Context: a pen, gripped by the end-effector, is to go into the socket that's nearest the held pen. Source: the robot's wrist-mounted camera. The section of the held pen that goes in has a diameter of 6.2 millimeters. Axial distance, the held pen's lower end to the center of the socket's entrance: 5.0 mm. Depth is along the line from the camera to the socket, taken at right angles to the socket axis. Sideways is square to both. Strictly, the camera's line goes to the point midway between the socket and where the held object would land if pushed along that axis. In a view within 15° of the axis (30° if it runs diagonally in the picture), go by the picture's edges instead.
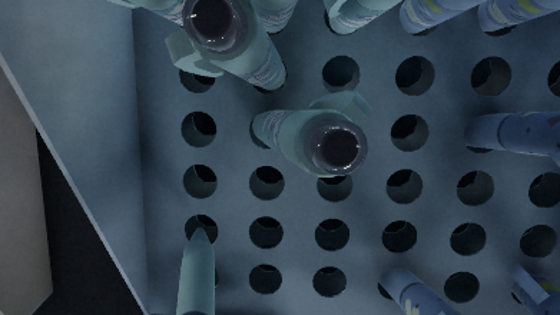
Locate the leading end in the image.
(200, 229)
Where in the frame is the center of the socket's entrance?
(201, 230)
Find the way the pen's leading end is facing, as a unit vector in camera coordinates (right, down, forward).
[-0.03, -0.55, 0.84]
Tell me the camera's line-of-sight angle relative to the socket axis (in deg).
22
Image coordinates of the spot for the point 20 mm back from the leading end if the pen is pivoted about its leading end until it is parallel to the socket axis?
(188, 250)
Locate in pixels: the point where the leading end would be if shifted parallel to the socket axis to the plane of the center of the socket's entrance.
(202, 225)
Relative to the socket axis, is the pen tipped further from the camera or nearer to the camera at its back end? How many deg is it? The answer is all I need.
7° further
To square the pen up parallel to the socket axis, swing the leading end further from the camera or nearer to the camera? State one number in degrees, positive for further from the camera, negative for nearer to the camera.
7
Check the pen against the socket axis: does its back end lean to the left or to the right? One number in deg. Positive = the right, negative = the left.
13
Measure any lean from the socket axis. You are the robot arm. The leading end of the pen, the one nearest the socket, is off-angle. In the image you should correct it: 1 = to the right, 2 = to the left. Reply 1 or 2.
1
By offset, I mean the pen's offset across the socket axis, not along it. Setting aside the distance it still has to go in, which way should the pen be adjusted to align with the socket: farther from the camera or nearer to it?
Farther
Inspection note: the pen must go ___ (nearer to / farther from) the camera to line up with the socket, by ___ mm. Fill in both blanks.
Farther from, 2.1 mm
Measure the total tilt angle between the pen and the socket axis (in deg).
15
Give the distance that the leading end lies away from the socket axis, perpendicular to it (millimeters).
2.2
